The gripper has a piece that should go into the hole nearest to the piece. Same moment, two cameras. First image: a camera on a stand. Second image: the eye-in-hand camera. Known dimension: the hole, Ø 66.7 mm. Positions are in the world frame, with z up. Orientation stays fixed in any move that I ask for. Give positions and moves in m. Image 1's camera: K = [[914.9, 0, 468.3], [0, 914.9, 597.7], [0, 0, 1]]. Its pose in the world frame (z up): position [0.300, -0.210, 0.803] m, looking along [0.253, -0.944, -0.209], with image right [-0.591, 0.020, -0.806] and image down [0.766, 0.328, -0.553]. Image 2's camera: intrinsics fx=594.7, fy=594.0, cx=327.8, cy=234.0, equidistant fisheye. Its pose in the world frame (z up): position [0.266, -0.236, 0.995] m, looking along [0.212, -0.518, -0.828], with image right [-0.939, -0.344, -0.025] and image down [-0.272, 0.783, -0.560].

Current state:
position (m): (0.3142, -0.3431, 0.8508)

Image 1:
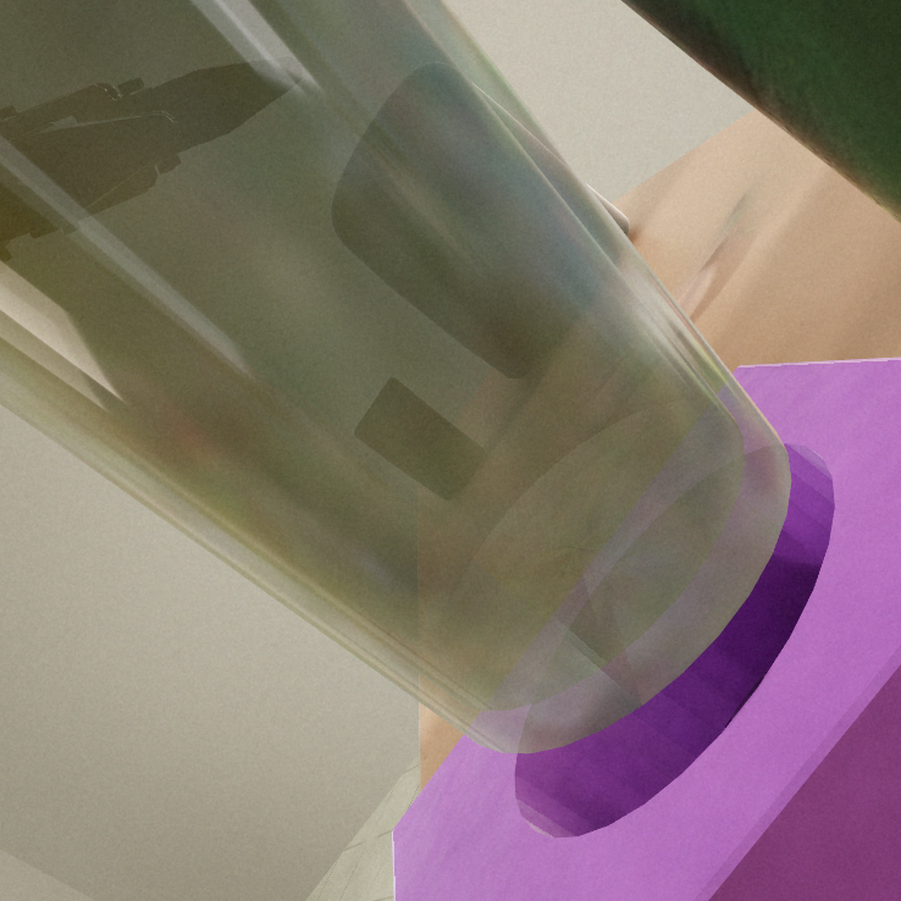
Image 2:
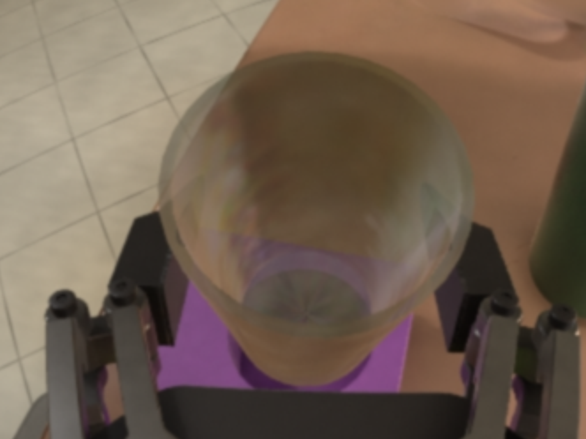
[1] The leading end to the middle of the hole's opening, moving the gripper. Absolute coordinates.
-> (0.3164, -0.3395, 0.8398)
